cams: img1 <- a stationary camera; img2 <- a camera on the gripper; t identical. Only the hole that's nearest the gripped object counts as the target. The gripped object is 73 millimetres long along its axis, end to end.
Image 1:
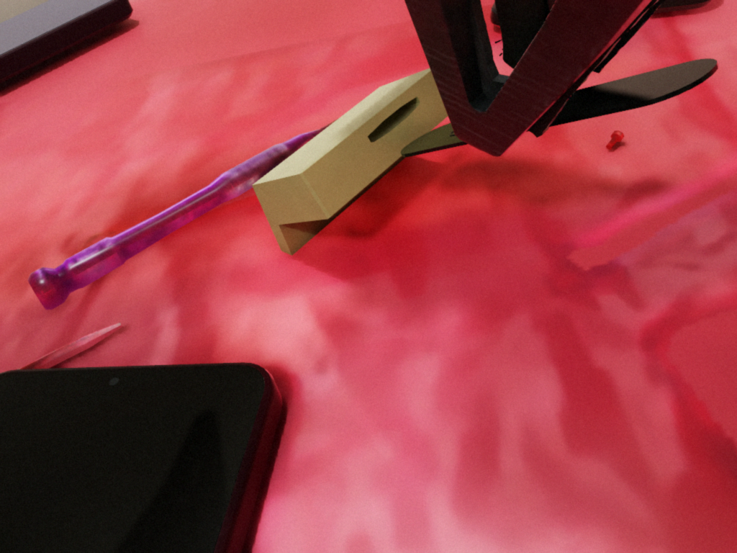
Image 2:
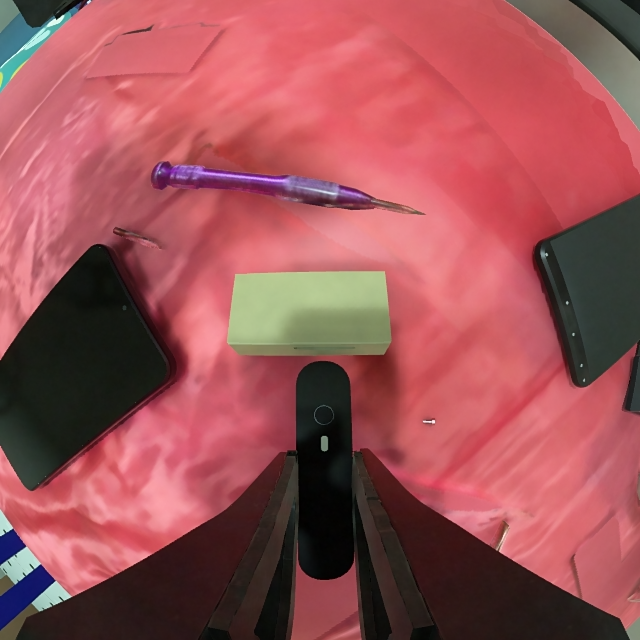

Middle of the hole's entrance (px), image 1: [394, 119]
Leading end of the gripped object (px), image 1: [412, 143]
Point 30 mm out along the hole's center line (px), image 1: [482, 93]
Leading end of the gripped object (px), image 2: [322, 361]
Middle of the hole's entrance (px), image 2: [324, 348]
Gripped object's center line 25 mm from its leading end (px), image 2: [324, 438]
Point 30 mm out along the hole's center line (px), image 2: [324, 446]
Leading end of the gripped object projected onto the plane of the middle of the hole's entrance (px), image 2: [322, 354]
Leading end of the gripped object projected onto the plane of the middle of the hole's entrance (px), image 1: [406, 145]

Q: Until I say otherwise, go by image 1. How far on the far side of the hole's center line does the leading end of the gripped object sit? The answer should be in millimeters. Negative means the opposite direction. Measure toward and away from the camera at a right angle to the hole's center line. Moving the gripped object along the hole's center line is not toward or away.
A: +1.6

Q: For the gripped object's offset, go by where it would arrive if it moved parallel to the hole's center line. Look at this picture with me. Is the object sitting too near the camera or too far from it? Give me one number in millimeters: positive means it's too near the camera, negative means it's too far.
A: -1.6 mm

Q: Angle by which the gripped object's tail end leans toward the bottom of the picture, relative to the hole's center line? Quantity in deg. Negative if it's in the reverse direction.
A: 0

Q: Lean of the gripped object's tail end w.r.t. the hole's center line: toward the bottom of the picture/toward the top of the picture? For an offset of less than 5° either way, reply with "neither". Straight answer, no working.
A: neither

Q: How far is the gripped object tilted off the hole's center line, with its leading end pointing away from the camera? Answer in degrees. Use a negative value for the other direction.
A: -1

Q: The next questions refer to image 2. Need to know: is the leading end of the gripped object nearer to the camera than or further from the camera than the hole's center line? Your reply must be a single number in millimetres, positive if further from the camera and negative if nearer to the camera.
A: +6.8

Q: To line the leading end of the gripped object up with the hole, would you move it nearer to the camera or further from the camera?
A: Nearer
